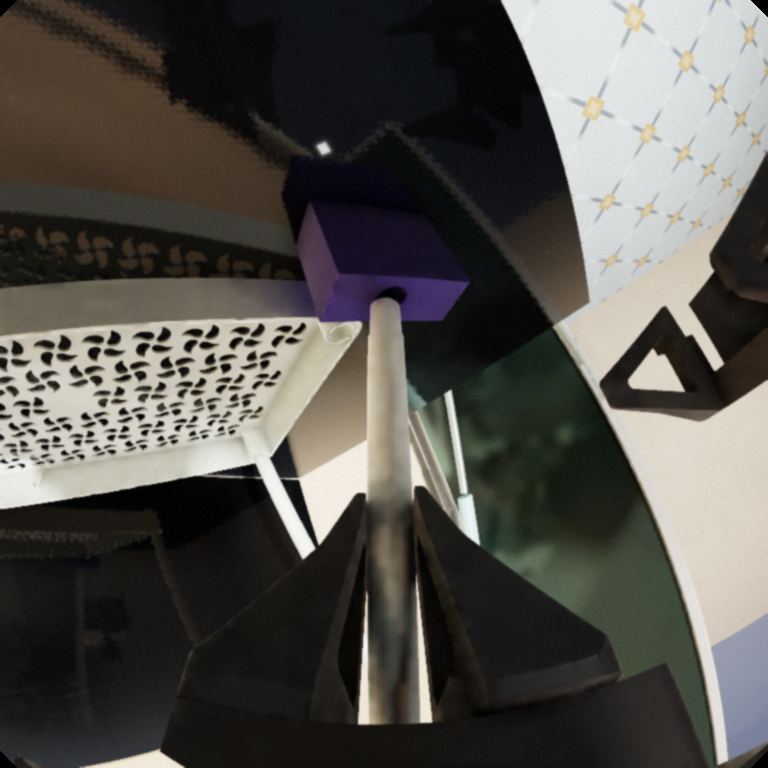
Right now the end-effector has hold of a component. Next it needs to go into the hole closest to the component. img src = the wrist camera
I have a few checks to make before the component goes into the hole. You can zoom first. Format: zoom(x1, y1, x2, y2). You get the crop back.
zoom(320, 240, 470, 390)
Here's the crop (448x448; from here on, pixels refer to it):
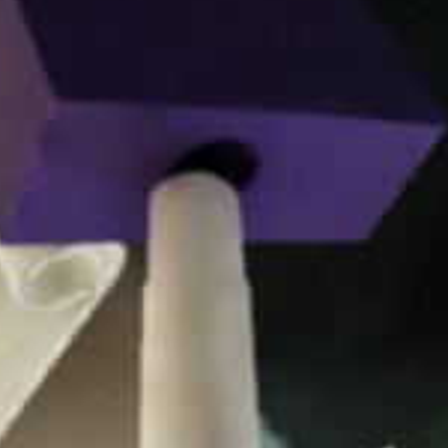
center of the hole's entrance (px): (211, 175)
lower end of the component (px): (194, 199)
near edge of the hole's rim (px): (198, 146)
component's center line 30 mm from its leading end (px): (198, 371)
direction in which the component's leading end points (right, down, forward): [-0.02, -0.86, 0.52]
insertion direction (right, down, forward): [-0.33, -0.84, 0.43]
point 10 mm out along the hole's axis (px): (235, 225)
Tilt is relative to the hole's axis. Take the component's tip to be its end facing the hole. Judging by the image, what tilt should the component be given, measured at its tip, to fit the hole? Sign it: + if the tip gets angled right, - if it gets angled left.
-16°
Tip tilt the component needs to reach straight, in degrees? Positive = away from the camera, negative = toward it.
-9°
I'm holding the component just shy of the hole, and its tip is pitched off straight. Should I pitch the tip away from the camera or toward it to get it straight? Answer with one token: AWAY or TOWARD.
TOWARD
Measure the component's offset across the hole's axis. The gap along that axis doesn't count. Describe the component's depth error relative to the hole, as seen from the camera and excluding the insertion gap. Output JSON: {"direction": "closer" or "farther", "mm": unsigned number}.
{"direction": "closer", "mm": 3}
